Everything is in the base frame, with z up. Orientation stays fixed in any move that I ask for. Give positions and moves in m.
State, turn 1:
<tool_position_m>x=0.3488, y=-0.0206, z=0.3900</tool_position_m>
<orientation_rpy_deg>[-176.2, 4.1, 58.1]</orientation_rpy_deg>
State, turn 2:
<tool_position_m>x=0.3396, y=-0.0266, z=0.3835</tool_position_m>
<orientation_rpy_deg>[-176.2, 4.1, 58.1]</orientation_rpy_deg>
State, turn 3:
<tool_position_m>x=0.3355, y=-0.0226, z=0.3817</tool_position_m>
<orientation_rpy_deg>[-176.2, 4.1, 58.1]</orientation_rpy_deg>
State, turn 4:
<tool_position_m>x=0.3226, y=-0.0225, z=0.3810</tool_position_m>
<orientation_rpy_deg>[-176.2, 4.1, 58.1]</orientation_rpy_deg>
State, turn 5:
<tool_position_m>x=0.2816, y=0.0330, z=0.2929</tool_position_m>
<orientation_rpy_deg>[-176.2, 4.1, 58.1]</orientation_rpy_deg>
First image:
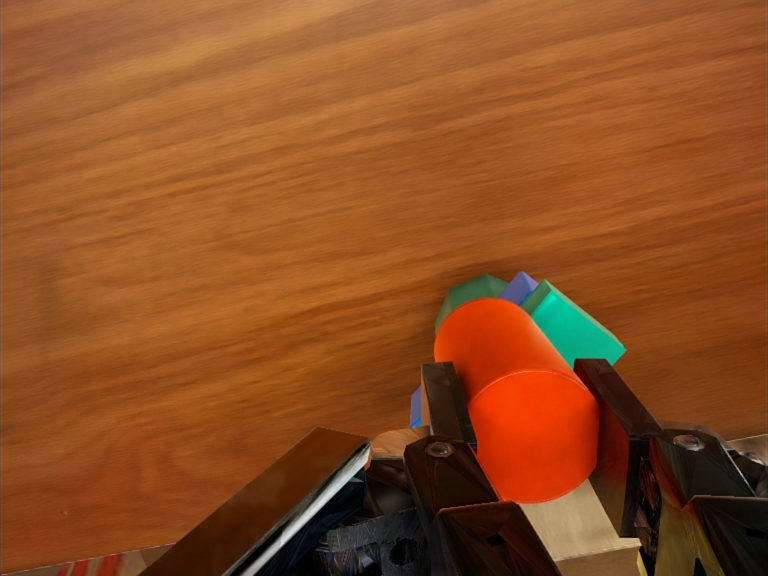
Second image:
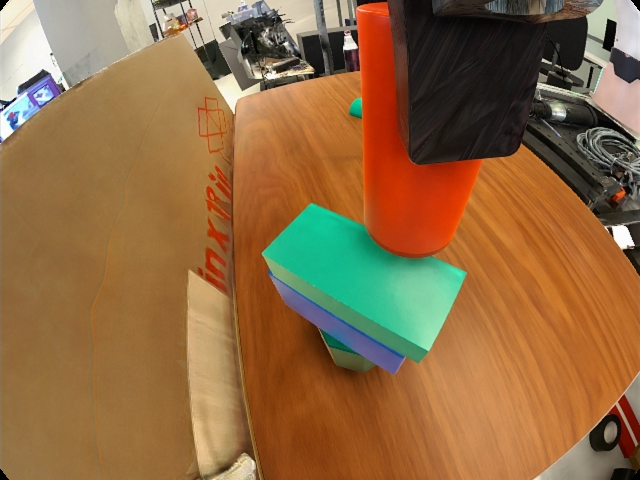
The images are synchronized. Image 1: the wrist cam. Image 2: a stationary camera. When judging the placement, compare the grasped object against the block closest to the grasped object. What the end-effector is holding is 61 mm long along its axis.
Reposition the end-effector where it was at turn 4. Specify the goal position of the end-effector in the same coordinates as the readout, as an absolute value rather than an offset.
x=0.3226, y=-0.0225, z=0.3810

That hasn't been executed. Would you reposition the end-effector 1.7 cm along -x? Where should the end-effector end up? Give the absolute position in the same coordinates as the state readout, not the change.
x=0.2646, y=0.0330, z=0.2929
